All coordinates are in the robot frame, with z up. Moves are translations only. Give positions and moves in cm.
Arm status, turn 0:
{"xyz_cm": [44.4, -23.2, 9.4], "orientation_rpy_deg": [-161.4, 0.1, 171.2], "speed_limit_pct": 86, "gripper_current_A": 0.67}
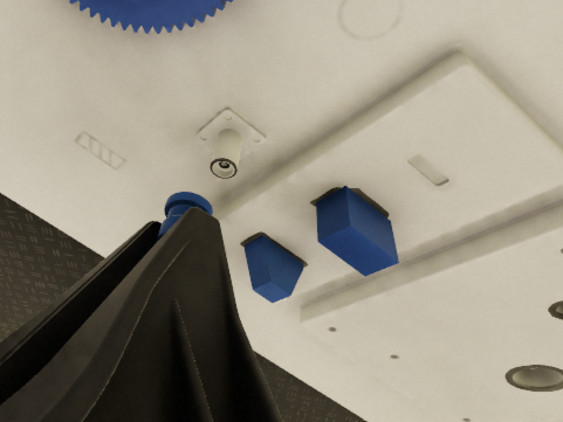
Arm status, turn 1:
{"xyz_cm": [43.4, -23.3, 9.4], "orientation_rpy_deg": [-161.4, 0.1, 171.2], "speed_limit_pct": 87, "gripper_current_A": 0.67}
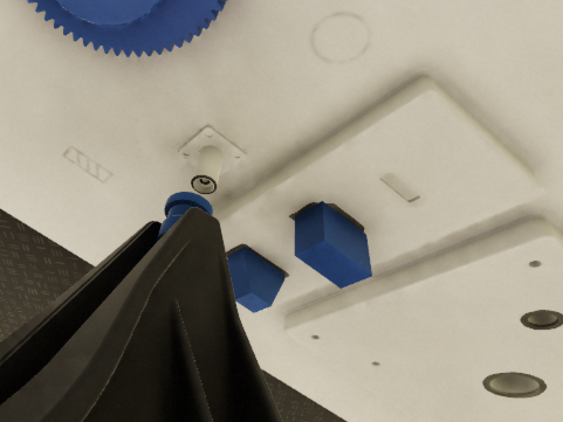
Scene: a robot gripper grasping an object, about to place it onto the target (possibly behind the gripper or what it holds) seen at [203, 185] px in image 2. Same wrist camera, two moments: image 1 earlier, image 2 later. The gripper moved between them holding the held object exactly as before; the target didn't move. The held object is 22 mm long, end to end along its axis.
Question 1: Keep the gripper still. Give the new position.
[43.4, -23.3, 9.4]
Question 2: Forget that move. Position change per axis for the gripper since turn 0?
[-1.0, -0.1, 0.0]
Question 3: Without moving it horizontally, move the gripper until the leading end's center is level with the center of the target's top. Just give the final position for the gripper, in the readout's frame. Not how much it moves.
[43.4, -23.3, 8.5]
